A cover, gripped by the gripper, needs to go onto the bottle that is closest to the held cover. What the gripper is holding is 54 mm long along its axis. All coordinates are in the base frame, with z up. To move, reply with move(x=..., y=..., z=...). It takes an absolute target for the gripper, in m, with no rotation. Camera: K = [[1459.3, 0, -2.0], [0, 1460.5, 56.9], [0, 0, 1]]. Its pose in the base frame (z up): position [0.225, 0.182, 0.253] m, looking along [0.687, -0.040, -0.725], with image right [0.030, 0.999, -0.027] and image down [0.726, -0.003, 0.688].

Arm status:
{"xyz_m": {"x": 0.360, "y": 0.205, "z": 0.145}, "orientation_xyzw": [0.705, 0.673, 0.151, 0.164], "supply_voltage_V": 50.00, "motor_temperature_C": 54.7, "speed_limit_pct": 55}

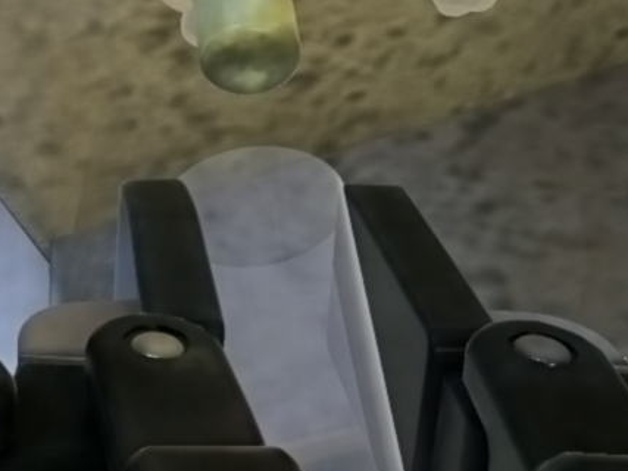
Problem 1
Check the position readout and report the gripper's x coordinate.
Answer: 0.360
